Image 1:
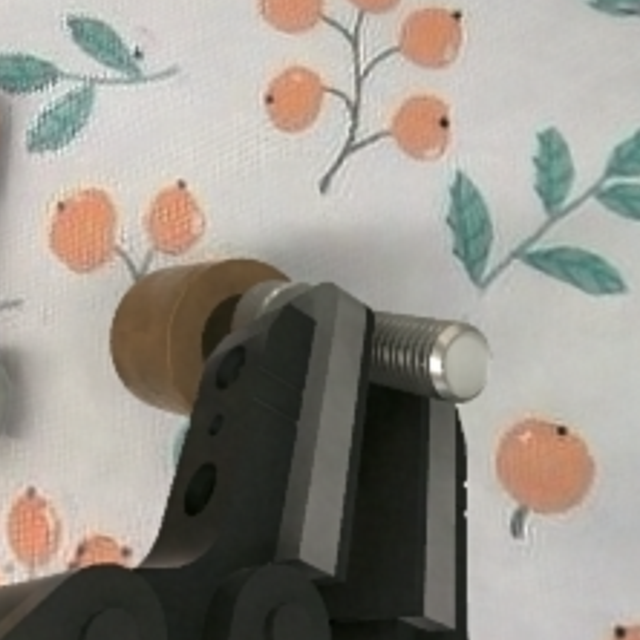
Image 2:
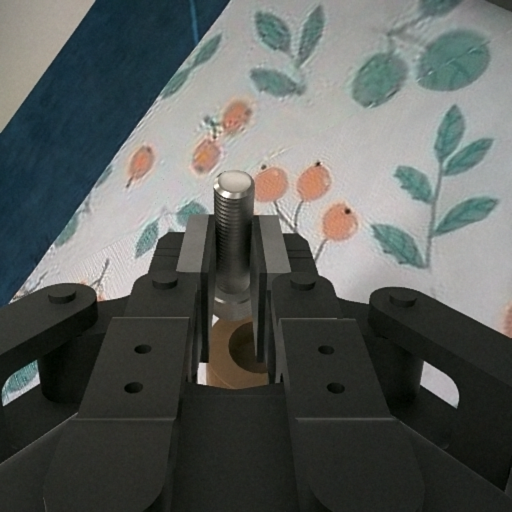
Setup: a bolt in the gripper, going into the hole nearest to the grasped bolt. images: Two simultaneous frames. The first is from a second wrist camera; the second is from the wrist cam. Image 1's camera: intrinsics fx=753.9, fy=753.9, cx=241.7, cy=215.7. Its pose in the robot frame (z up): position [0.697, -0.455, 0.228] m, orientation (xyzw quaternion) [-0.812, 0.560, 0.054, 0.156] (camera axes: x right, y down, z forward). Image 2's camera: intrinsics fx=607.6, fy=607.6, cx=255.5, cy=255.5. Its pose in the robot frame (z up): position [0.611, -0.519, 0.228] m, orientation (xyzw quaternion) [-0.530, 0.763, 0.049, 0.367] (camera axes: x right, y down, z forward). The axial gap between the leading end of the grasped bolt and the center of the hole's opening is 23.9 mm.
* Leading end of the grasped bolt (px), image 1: [269, 325]
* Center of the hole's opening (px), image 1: [245, 343]
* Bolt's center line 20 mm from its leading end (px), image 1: [331, 337]
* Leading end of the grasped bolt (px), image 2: [232, 300]
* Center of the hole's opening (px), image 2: [260, 346]
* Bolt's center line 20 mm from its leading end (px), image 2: [233, 258]
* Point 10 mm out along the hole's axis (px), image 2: [261, 327]
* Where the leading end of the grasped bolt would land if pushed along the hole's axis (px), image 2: [230, 346]
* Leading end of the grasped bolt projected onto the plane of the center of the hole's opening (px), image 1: [209, 322]
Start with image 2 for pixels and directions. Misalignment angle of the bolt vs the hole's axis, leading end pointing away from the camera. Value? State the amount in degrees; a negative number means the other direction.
5
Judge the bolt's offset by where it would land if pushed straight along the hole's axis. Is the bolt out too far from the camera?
No
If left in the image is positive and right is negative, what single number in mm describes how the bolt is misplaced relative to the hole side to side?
+9.5 mm
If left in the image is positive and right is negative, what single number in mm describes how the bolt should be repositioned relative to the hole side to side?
-9.5 mm
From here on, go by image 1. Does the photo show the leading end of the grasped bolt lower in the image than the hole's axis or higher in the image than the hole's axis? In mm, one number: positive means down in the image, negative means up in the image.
-3.7
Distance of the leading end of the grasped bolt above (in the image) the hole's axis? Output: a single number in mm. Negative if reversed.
3.7
